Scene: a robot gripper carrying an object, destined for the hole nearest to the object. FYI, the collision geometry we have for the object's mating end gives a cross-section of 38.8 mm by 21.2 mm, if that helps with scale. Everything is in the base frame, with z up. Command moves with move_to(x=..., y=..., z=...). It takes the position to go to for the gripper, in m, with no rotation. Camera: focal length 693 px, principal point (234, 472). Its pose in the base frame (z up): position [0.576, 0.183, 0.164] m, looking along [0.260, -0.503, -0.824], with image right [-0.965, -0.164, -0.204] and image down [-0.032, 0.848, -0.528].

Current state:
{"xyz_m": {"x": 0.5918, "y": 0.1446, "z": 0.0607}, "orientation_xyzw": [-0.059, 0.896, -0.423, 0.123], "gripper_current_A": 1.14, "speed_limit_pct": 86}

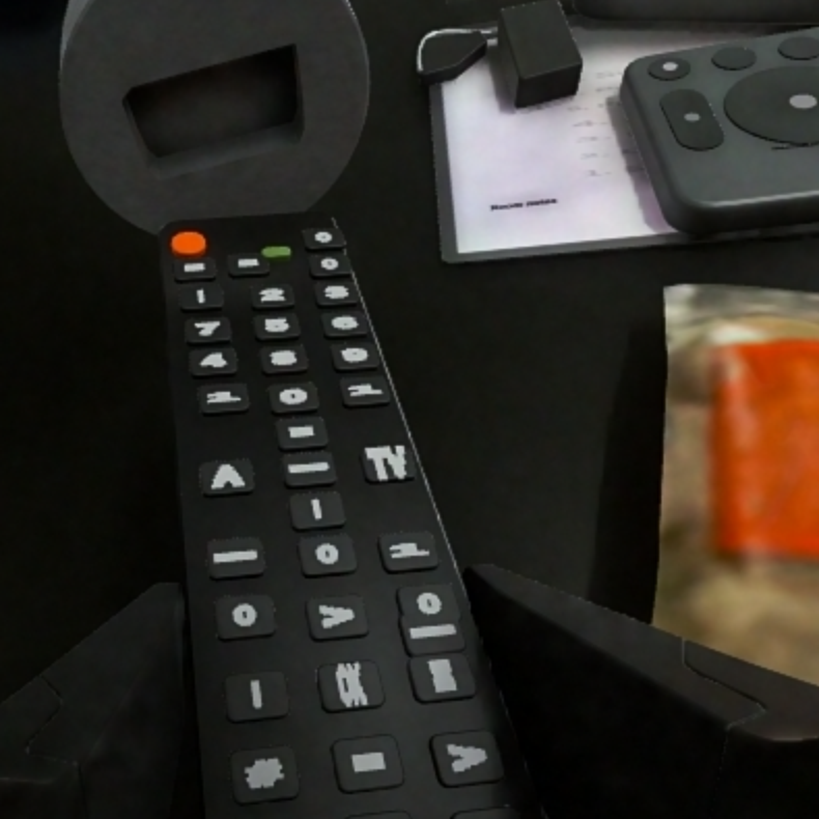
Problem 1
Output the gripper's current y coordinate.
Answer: 0.1446 m
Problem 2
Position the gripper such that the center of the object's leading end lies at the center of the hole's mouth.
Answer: move_to(x=0.6016, y=0.1113, z=0.0726)
